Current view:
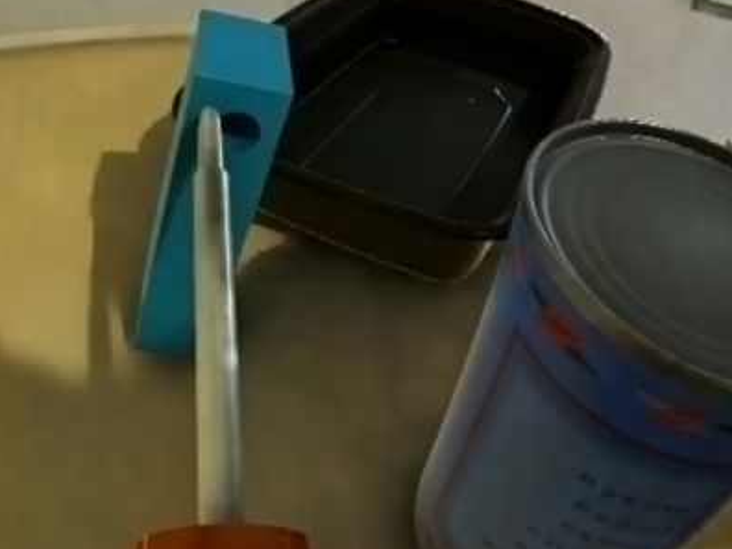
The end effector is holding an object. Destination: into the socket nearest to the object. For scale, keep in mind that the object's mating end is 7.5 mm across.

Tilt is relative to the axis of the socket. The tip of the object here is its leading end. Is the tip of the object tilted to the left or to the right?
The tip is tilted to the left.

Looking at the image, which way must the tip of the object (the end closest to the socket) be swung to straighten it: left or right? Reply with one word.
right

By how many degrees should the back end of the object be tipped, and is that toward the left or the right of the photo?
3°, toward the left.

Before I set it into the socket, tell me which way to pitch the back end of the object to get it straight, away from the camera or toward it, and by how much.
Toward the camera by 12°

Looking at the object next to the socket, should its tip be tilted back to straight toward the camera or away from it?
Its tip should be tilted back away from the camera.

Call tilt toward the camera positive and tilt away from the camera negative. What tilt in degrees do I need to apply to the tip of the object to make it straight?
-12°

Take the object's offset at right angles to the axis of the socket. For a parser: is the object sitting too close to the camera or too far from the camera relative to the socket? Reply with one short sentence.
It is too close to the camera.

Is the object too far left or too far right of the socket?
left

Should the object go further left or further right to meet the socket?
right

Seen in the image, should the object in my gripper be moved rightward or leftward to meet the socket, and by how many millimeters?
Rightward, 6.9 mm
